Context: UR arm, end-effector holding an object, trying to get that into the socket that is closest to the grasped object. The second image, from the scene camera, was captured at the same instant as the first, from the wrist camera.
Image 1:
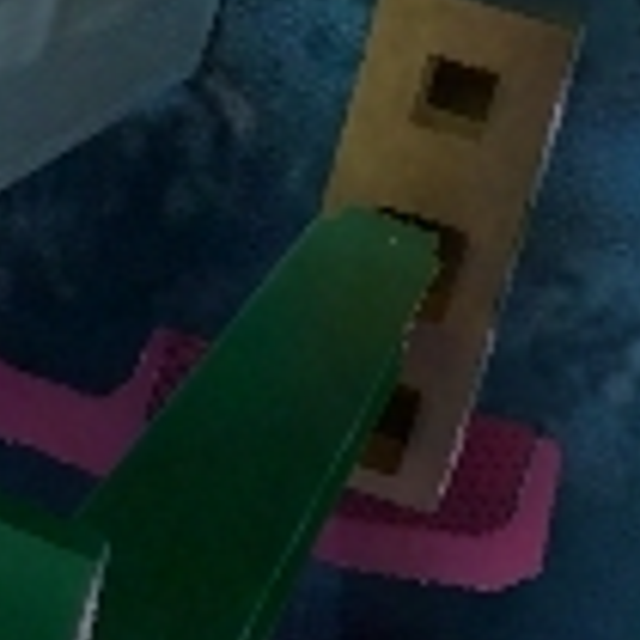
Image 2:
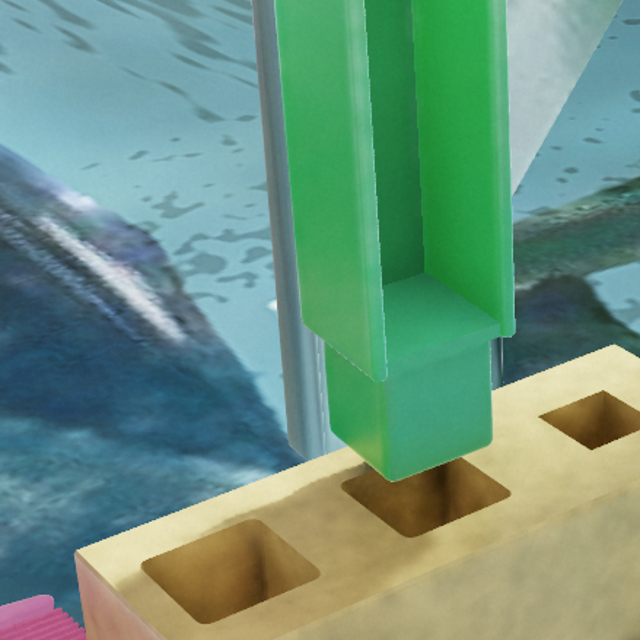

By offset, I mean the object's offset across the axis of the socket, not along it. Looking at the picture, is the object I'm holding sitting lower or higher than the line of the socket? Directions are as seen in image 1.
higher

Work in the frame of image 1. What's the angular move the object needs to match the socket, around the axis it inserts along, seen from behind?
2.8 degrees counterclockwise

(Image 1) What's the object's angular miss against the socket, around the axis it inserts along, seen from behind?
2.8 degrees clockwise

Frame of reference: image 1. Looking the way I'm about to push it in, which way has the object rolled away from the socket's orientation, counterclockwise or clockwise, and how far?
Clockwise, 2.8°.

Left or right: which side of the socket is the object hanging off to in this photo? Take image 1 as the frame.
left

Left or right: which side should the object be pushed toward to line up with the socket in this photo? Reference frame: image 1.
right
